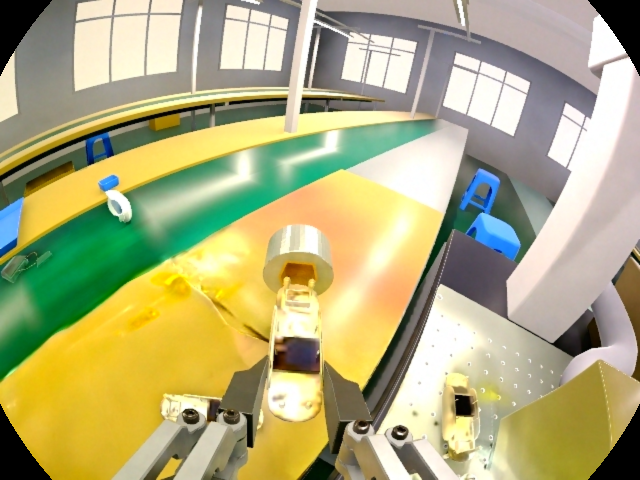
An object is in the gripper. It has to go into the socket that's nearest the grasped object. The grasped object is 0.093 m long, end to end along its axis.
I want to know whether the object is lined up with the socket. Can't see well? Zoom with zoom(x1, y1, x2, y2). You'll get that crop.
zoom(190, 180, 490, 480)
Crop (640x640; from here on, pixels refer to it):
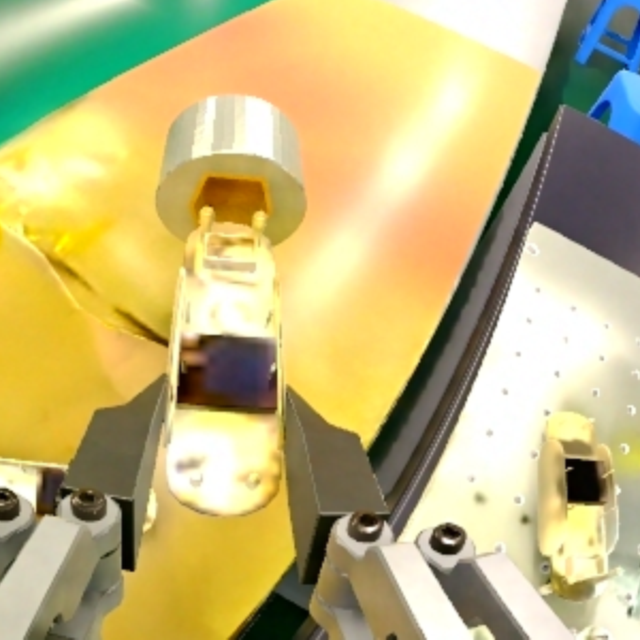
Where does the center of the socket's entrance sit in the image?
(230, 209)
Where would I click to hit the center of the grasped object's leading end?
(230, 224)
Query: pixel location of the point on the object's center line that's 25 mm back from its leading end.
(228, 287)
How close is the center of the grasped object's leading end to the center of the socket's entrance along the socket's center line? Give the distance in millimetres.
27.5 mm
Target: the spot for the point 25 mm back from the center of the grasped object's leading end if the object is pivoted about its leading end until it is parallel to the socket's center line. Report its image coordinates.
(228, 286)
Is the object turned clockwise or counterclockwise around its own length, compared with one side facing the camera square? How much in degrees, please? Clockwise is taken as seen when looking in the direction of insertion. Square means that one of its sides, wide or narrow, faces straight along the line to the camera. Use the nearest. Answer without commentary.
4° clockwise
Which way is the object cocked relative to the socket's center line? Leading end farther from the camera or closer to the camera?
closer
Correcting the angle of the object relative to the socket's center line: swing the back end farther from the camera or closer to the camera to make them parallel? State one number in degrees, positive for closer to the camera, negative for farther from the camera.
2
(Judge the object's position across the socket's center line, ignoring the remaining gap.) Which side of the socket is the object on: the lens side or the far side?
the lens side
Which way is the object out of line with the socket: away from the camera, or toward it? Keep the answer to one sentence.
It is out of line toward the camera.
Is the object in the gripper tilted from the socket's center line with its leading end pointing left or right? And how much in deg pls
0°
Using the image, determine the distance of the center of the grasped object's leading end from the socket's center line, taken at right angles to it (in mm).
22.0
